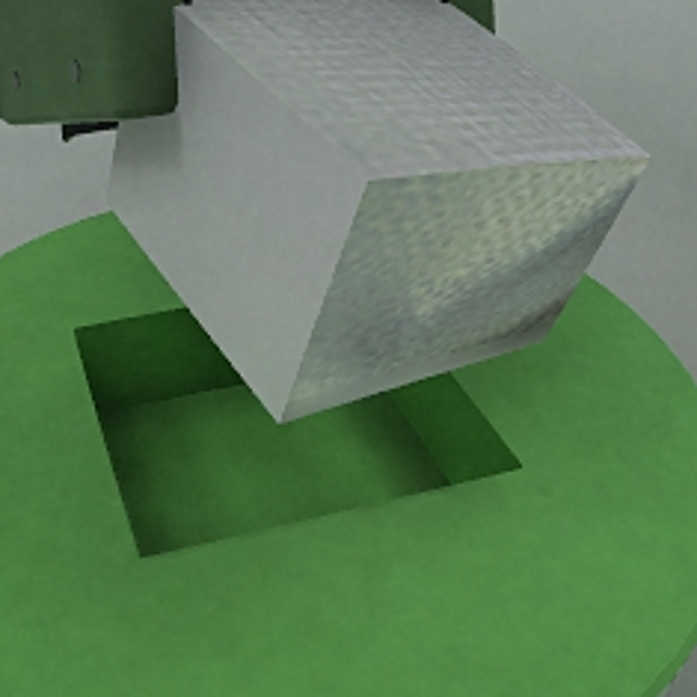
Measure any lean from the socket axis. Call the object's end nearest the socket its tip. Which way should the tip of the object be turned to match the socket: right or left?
Right
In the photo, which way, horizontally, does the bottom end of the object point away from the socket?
Left
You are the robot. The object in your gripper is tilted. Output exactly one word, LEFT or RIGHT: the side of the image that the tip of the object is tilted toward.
LEFT
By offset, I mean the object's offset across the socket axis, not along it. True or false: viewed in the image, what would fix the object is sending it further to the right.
False
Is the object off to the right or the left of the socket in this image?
The right
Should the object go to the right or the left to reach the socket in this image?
The left
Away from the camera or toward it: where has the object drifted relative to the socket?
Away from it
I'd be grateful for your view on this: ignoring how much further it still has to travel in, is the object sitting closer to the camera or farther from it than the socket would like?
farther
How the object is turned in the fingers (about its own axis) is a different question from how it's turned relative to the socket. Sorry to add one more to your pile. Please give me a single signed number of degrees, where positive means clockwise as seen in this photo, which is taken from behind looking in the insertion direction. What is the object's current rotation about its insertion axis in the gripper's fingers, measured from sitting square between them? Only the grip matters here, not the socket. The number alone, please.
3
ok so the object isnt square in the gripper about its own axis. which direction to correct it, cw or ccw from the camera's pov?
ccw
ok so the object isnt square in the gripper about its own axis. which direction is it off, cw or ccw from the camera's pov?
cw
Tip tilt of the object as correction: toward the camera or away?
As correction, the tip should be tilted 6° toward the camera.
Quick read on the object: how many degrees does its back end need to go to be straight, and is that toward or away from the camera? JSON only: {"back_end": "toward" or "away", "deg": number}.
{"back_end": "away", "deg": 6}
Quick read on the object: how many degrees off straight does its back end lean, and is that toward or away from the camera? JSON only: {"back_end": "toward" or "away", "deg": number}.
{"back_end": "toward", "deg": 6}
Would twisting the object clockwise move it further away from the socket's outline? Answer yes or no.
No
